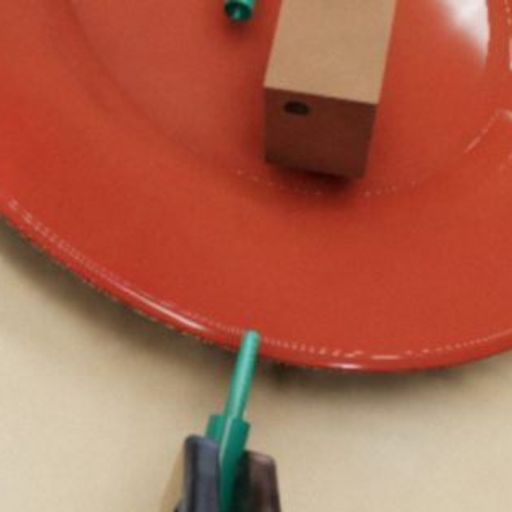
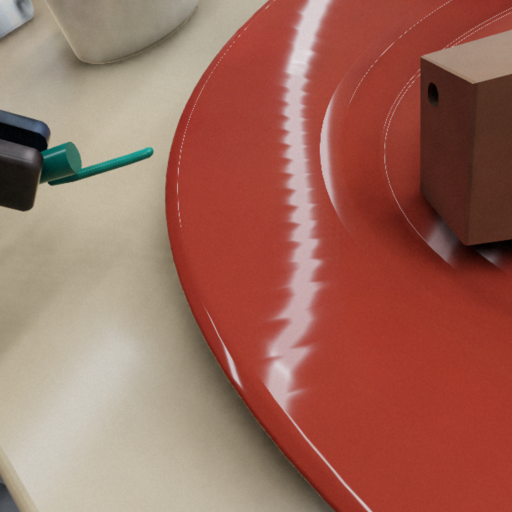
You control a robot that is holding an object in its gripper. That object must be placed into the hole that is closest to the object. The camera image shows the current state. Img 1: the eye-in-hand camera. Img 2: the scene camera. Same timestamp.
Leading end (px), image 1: (252, 331)
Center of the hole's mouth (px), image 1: (296, 108)
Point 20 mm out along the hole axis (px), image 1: (282, 175)
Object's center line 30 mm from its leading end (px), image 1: (223, 457)
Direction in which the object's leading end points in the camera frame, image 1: [0.21, -0.94, 0.26]
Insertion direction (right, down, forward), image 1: [0.18, -0.93, 0.30]
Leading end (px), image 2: (153, 151)
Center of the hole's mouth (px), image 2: (433, 94)
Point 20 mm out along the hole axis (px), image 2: (333, 120)
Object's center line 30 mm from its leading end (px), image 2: (61, 179)
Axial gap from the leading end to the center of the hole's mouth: 6.45 cm
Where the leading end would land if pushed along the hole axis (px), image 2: (434, 74)
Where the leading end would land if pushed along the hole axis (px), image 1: (301, 97)

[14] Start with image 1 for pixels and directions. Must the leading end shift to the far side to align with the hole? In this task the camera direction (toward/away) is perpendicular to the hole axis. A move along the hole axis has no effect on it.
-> Yes

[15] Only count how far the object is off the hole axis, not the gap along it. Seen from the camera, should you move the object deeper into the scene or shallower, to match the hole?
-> Deeper

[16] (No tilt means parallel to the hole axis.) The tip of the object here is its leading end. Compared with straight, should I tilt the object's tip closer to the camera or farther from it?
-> Farther from the camera.

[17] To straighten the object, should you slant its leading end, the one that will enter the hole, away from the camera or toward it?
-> away

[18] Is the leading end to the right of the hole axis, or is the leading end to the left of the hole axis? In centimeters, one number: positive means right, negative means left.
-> 0.05

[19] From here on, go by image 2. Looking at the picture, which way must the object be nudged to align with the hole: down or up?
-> Down

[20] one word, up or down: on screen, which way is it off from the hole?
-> up
